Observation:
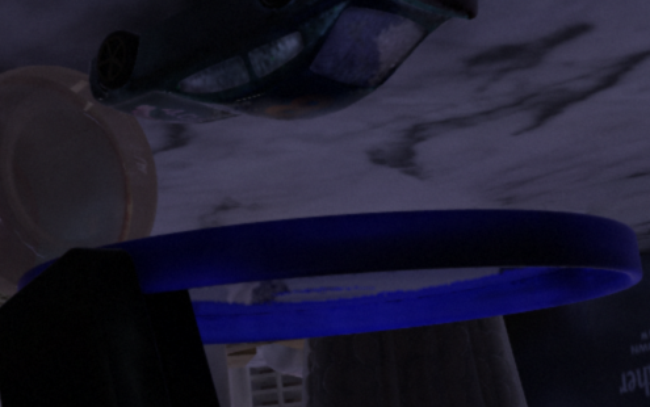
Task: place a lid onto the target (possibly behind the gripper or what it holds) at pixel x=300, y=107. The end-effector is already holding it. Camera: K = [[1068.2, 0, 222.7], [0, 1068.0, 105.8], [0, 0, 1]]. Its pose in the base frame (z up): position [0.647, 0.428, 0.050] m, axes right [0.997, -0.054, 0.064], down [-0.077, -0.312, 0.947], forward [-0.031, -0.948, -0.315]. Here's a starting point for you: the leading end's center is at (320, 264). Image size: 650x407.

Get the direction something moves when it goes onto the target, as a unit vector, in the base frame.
[0.00, 0.00, -1.00]

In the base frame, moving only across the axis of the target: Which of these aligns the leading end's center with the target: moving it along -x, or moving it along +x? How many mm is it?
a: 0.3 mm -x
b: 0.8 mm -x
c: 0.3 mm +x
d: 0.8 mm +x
b

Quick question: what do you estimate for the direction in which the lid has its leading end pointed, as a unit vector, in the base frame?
[0.00, 0.03, -1.00]

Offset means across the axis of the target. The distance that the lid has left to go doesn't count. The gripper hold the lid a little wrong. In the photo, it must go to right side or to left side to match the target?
Left side

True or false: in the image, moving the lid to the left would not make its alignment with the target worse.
True

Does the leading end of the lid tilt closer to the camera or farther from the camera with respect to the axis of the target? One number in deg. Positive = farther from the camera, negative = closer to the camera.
-2
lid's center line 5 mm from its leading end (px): (323, 298)
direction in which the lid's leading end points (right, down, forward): [-0.07, -0.96, 0.29]
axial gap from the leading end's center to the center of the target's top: 23.9 mm
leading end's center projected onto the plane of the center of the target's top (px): (305, 109)
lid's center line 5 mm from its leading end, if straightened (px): (323, 298)
